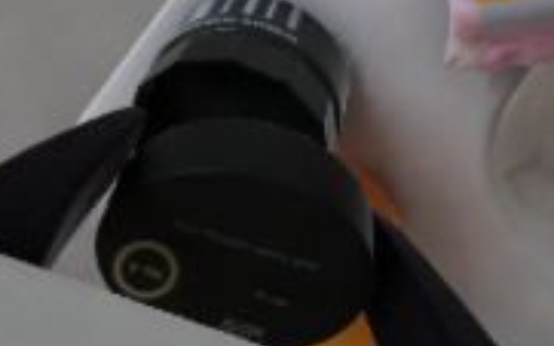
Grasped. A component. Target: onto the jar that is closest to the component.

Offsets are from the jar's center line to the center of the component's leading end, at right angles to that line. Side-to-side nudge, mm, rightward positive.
-12 mm
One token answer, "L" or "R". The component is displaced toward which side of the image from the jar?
R
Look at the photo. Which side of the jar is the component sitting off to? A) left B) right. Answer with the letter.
B
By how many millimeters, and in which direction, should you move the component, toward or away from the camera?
2 mm toward the camera
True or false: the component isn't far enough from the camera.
False
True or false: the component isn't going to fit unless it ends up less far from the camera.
True
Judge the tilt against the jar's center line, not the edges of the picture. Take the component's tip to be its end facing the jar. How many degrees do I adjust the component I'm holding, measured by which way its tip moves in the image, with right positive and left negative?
7°
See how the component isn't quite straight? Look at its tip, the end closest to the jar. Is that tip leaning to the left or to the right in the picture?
Left
